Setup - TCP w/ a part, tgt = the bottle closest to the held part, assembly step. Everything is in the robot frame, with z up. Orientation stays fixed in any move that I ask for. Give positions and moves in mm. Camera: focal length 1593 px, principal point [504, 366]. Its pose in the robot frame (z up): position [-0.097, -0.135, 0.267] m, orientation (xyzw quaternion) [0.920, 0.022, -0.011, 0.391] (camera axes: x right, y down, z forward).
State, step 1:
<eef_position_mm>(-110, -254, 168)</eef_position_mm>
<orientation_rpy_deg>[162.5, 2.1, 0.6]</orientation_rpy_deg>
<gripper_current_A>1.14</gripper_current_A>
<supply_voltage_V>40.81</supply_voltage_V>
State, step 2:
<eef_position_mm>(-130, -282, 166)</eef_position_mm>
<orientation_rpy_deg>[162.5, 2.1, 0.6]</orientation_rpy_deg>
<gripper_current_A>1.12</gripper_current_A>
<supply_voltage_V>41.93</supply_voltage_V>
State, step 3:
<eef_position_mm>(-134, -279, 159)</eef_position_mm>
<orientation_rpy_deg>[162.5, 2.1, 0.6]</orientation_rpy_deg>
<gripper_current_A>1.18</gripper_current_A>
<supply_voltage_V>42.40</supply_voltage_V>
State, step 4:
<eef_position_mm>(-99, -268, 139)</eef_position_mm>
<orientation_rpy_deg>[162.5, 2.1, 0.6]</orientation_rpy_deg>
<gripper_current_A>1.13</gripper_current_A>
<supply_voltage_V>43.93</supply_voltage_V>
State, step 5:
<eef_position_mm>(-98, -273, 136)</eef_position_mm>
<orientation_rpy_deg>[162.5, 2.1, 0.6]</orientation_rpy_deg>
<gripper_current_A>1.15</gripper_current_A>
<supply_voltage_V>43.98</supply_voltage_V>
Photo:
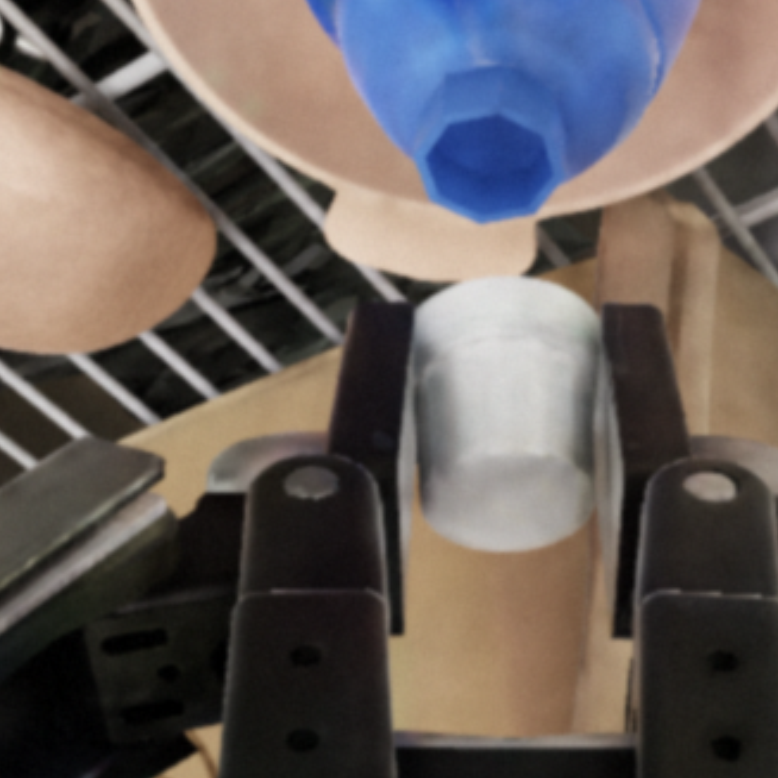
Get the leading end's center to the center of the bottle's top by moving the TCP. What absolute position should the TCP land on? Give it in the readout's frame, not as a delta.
(-101, -269, 108)
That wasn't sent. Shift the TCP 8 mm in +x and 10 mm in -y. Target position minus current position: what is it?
(8, -10, 0)
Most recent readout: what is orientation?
[162.5, 2.1, 0.6]
